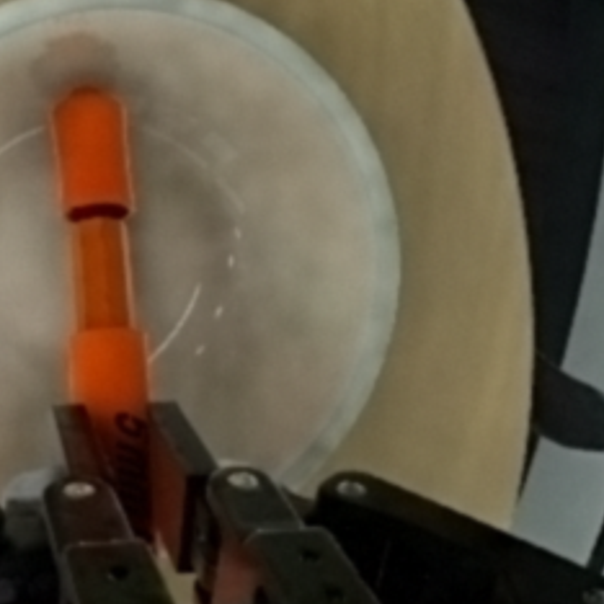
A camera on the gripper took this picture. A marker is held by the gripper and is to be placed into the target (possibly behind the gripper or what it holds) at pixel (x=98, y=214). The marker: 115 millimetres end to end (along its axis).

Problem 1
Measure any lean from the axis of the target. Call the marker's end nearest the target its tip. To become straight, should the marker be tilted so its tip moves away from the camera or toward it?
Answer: It should be tilted so its tip moves toward the camera.

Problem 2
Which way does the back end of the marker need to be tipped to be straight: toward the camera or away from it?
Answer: The back end needs to be tipped away from the camera.
